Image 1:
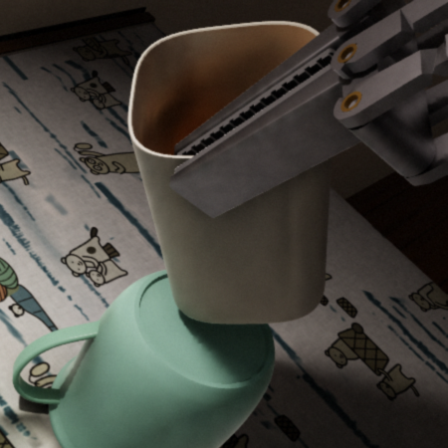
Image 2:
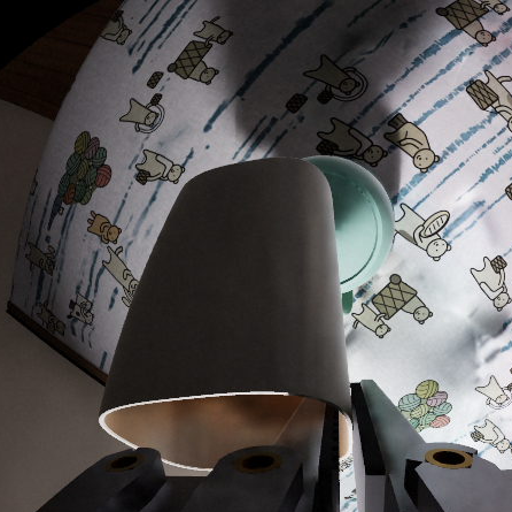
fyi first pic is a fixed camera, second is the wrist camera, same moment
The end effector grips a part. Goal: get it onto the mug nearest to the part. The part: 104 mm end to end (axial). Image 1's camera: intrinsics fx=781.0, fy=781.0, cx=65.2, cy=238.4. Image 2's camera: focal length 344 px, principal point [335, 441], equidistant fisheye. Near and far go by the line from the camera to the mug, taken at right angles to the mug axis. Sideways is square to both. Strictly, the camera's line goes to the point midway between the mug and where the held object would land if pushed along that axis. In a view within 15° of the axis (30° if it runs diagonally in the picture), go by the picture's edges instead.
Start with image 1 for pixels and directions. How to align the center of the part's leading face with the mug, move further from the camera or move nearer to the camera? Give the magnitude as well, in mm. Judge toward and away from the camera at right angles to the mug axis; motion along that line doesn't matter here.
24.4 mm nearer
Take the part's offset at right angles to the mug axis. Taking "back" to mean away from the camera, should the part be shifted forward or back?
forward
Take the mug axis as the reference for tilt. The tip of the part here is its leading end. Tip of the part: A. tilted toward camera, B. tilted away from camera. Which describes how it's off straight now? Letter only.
B
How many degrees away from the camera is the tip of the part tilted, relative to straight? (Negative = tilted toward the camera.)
21°
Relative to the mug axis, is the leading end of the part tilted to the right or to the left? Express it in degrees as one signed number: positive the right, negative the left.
24
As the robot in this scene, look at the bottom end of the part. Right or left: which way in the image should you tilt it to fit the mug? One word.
left
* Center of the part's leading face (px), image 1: [246, 264]
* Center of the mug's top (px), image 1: [205, 325]
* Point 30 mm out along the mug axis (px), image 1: [236, 285]
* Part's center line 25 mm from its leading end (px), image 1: [243, 229]
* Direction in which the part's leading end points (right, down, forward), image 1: [0.23, 0.63, 0.74]
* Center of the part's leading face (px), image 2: [259, 220]
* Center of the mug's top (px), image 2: [317, 230]
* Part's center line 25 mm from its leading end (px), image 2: [253, 255]
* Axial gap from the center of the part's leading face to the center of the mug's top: 22.1 mm
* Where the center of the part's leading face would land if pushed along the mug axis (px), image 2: [272, 215]
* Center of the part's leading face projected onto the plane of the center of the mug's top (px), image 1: [224, 293]
